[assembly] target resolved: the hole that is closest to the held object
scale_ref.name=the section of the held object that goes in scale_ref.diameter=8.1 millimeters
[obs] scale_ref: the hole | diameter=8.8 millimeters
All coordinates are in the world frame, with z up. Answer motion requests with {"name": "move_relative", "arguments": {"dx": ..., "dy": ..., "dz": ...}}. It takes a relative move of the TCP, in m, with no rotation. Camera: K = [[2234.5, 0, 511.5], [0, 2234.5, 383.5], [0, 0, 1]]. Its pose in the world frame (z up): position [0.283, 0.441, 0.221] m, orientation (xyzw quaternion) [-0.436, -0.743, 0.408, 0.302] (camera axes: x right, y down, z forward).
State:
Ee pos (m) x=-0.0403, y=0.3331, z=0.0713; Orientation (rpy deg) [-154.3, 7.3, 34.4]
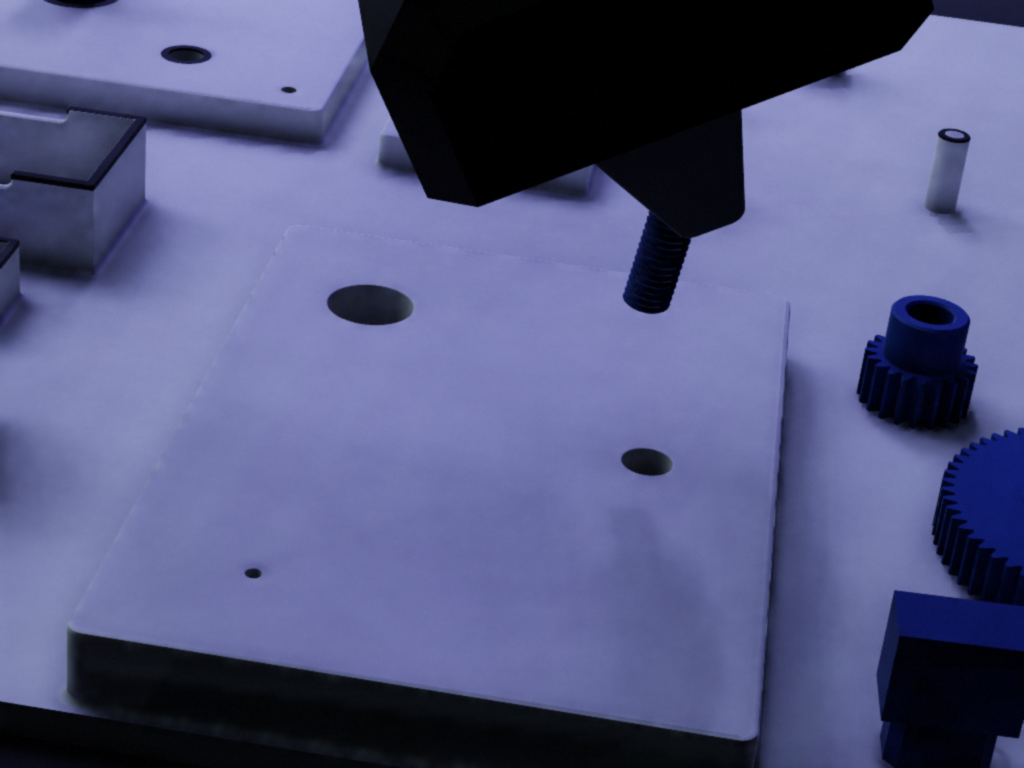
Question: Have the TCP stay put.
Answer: {"name": "move_relative", "arguments": {"dx": 0.0000, "dy": 0.0000, "dz": 0.0000}}

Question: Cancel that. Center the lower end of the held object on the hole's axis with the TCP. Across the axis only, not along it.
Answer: {"name": "move_relative", "arguments": {"dx": -0.0011, "dy": 0.0040, "dz": 0.0000}}
